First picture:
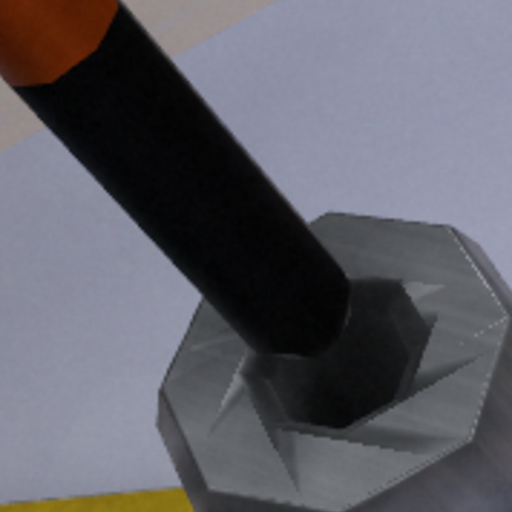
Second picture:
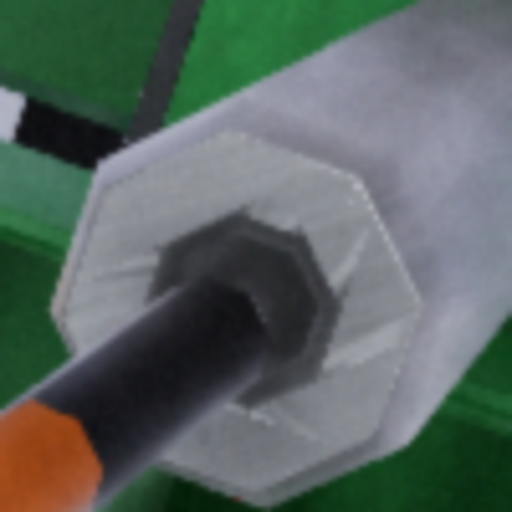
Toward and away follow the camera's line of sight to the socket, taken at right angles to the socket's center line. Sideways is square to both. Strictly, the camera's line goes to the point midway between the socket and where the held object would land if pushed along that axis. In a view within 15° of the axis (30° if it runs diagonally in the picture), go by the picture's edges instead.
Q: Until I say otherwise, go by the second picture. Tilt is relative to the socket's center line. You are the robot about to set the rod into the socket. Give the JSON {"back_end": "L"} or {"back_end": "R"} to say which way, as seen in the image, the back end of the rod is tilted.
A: {"back_end": "L"}

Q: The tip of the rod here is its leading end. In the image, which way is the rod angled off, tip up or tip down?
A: Tip up

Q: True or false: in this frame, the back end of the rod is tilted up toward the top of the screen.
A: False
